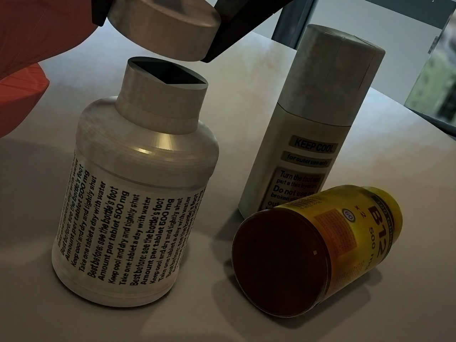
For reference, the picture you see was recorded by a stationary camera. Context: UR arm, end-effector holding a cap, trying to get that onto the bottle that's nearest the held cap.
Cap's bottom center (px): [158, 32]
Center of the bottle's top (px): [168, 72]
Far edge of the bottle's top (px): [170, 61]
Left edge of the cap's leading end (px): [107, 9]
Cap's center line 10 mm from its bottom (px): [167, 7]
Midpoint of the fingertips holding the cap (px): [147, 38]
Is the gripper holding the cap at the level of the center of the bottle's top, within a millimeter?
No
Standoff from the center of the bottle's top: 12 mm
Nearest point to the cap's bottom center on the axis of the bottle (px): [177, 42]
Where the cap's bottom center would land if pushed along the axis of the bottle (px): [150, 61]
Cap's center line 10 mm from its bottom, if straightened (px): [165, 5]
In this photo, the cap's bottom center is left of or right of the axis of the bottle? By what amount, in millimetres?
Left, 8 mm
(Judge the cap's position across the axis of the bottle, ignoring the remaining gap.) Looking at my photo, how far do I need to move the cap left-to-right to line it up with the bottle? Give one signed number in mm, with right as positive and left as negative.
+8 mm
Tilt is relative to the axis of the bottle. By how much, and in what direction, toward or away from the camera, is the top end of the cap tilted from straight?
8.3° toward the camera
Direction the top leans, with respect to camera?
Toward the camera.
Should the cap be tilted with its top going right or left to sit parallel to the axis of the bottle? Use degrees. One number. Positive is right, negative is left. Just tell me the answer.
-6.8
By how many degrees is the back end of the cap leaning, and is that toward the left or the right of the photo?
6.8°, toward the right.
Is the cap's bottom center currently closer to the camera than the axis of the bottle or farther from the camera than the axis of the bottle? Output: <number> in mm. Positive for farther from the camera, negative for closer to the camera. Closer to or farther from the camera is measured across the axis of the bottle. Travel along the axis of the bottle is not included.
7
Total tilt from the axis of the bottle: 10.7°
